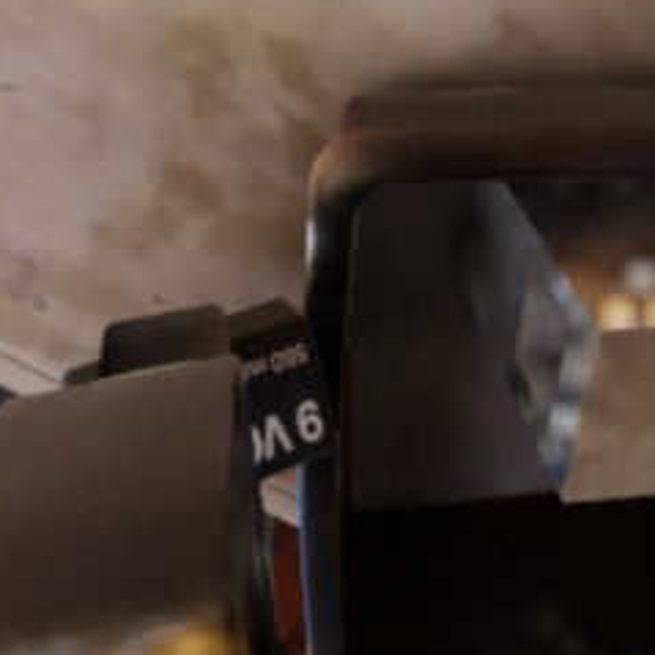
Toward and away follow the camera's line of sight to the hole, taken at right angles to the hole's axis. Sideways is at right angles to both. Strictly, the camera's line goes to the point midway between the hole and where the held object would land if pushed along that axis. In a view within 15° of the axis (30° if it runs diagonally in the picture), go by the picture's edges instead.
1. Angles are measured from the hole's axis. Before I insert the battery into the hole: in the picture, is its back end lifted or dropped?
Dropped
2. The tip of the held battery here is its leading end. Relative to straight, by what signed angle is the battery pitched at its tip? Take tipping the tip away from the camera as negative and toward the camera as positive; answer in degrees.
-7°
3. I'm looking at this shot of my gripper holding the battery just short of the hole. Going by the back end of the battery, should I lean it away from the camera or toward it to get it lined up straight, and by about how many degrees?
Away from the camera, 7°
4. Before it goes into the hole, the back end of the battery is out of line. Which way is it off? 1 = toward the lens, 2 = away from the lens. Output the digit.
1
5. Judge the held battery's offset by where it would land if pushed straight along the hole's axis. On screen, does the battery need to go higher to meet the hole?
Yes
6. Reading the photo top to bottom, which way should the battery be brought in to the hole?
Toward the top
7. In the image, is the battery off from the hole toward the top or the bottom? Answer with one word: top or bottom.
bottom
